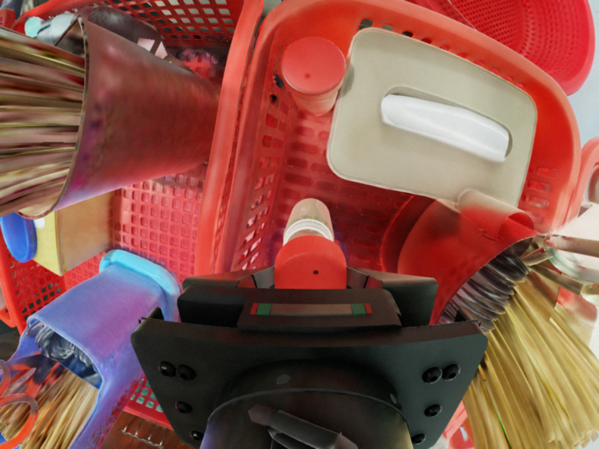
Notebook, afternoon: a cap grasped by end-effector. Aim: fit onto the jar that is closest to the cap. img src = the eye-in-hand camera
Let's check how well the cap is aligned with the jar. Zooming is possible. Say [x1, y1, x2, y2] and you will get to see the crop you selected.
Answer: [250, 190, 370, 310]
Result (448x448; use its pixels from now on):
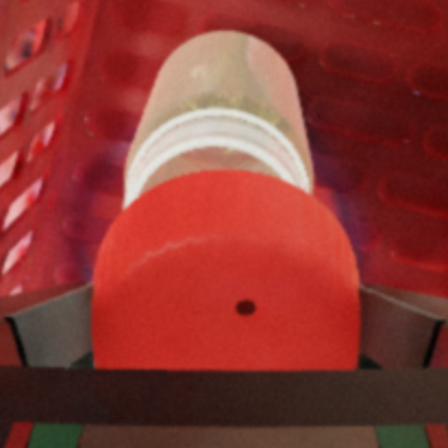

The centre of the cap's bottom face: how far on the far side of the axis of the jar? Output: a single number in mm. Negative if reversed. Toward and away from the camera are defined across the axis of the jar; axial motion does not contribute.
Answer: -0.5

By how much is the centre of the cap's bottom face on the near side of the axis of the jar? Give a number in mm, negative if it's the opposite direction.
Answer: 0.5

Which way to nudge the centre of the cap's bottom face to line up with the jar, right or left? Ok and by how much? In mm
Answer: left, 2.5 mm

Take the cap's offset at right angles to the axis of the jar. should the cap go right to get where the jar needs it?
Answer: no

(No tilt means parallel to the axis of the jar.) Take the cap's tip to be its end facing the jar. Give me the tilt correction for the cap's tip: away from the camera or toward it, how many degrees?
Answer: Away from the camera, 12°
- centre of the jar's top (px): (215, 226)
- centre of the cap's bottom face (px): (226, 283)
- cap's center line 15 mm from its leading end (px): (225, 341)
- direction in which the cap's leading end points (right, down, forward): [0.04, -0.46, 0.89]
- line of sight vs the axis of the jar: 21°
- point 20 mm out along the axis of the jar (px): (211, 268)
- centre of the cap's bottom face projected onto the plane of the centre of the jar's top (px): (228, 225)
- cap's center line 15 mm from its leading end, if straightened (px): (224, 324)
